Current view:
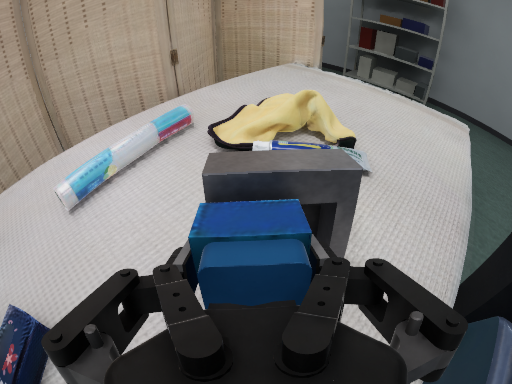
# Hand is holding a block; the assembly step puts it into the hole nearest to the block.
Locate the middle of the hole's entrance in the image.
(290, 241)
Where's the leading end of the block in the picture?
(250, 242)
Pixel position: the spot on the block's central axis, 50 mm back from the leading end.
(252, 297)
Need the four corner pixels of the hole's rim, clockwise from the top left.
(246, 207), (337, 202), (324, 267), (250, 274)
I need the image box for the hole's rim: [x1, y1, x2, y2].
[246, 202, 337, 274]
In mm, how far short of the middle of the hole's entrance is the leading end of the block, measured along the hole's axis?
11 mm
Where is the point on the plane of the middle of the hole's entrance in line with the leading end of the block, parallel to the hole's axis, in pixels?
(250, 232)
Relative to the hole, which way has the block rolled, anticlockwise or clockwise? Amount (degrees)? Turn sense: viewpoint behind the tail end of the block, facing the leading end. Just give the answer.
Anticlockwise, 0.2°
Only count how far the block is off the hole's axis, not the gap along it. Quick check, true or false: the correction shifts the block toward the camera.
False
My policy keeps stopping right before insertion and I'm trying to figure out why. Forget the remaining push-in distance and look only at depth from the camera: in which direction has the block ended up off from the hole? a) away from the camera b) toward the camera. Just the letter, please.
b
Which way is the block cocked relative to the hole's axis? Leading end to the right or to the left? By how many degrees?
Right, 0.7°
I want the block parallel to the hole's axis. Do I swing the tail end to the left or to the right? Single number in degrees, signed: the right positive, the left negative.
0.7
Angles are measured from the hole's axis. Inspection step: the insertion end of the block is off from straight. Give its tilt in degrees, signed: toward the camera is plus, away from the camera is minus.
-3.3°
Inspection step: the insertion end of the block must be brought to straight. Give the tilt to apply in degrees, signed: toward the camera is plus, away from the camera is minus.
3.3°
